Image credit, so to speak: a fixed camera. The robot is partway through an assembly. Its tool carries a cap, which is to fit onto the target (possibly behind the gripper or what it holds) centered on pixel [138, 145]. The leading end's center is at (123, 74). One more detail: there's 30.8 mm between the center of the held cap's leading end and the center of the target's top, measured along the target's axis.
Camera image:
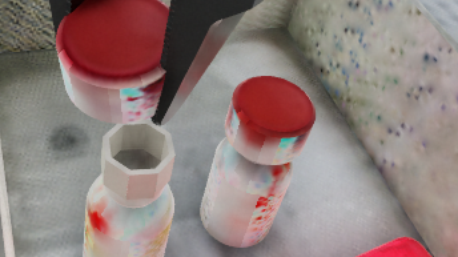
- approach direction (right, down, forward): [-0.14, 0.73, 0.67]
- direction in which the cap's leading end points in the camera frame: [-0.03, 0.60, 0.80]
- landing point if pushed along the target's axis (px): (113, 171)
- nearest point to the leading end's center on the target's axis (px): (152, 50)
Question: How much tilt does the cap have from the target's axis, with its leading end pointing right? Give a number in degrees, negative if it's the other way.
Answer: 6
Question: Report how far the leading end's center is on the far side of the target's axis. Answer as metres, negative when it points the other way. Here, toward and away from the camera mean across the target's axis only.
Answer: -0.0084
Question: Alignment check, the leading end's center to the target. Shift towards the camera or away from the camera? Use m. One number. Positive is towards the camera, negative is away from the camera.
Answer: -0.0084
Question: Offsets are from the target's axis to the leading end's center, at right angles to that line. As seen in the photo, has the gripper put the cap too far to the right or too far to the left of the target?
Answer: It has put it too far to the left.
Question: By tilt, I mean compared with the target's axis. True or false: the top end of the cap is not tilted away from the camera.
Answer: True
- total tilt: 12°
